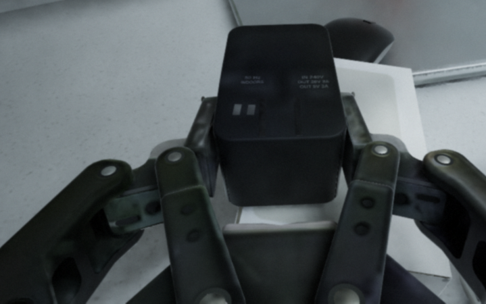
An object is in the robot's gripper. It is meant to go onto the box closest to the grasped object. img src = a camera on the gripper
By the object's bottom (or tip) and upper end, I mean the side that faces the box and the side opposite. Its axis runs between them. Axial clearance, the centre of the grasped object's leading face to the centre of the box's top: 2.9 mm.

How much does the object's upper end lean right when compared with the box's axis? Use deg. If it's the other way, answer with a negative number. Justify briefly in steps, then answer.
Bottom at (281, 137)
30 mm back along its center line: (279, 89)
If it were straight, that would be at (285, 89)
The difference has a component of 5.8 px left
At about 2.33 px/mm, that's 5.8 / 2.33 = 2.5 mm
Its upper end leans asin(2.5 / 30) = 5° that way, so its bottom points right
=> -5

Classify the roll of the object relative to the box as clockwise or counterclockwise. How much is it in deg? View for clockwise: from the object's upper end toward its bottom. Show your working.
Across its bottom, its midline runs from (231, 138) to (331, 135)
Matched to the box, that would run from (232, 133) to (331, 141)
So it's rolled about 9° counterclockwise
=> counterclockwise, 9°

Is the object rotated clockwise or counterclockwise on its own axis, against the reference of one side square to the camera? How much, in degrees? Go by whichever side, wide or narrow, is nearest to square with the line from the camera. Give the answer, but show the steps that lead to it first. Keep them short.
Across its bottom, its midline runs from (231, 138) to (331, 135)
Square to the camera, that would run from (231, 139) to (331, 135)
So it's rolled about 1° clockwise
=> clockwise, 1°

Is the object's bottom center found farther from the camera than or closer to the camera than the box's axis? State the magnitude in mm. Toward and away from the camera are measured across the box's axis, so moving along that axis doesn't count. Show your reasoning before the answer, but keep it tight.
Bottom at (281, 137), box at (342, 134)
Gap along the axis ≈ 2.9 mm
Pushed straight on, it lands at (281, 141)
Its miss has a component of 17.1 px closer to the camera
Scale that way ≈ 1.5 px/mm
Offset = 17.1 / 1.5 = 11.4 mm
=> closer, 11.4 mm
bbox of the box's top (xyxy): [225, 49, 453, 280]
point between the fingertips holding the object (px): (280, 113)
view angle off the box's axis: 44°
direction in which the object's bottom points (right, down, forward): [0.00, 0.76, 0.65]
